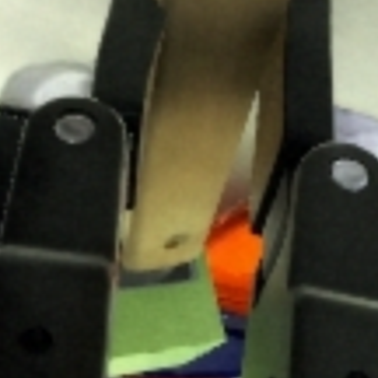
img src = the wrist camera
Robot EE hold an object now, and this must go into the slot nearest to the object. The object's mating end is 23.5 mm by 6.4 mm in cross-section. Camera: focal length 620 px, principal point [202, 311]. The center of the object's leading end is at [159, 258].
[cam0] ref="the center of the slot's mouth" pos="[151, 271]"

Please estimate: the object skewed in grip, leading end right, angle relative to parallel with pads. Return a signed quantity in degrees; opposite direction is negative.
-1
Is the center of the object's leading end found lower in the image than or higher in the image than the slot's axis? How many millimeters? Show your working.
Leading end at [159, 258], slot at [151, 271]
Gap along the axis ≈ 9.7 mm
Pushed straight in, it lands at [150, 268]
Its miss has a component of 2.6 px up in the image
Scale that way ≈ 3.05 px/mm
Offset = 2.6 / 3.05 = 0.9 mm
Final answer: Higher, 0.9 mm
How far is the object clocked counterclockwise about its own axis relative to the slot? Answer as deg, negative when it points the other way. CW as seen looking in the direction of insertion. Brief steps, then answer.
Across its leading end, its midline runs from [125, 264] to [193, 253]
Matched to the slot, that would run from [125, 264] to [193, 253]
So it's rolled about 0°
Final answer: 0
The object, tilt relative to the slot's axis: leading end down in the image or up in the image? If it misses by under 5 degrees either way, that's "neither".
neither
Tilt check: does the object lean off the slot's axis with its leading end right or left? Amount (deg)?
Right, 11 degrees
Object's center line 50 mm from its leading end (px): [180, 168]
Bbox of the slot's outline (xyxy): [109, 254, 192, 289]
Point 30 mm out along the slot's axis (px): [181, 237]
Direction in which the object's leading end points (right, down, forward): [-0.16, 0.32, 0.93]
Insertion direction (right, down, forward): [-0.34, 0.24, 0.91]
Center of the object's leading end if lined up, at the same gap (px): [160, 261]
